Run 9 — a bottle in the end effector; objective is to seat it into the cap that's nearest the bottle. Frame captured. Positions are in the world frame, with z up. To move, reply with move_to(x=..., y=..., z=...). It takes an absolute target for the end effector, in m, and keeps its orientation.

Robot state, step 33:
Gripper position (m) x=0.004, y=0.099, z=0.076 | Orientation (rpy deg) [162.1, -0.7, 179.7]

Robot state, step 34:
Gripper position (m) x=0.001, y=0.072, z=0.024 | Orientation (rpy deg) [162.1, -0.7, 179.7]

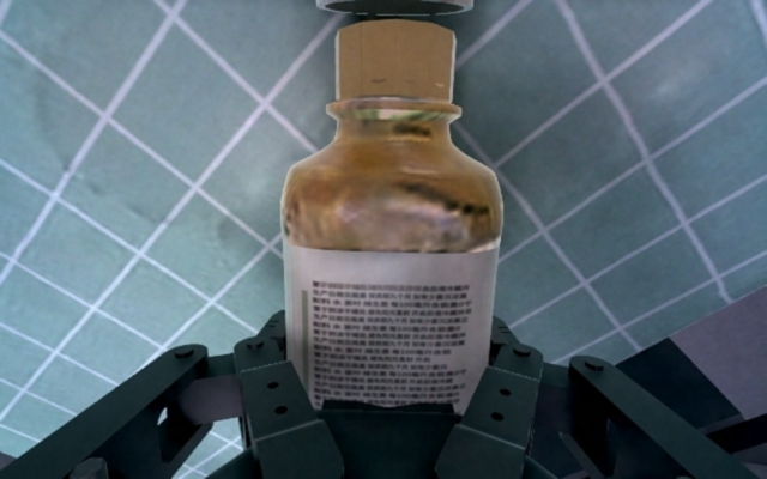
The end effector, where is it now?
x=0.001, y=0.072, z=0.024
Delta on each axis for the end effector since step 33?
x=-0.003, y=-0.027, z=-0.052
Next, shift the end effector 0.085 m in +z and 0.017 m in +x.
move_to(x=0.018, y=0.072, z=0.109)
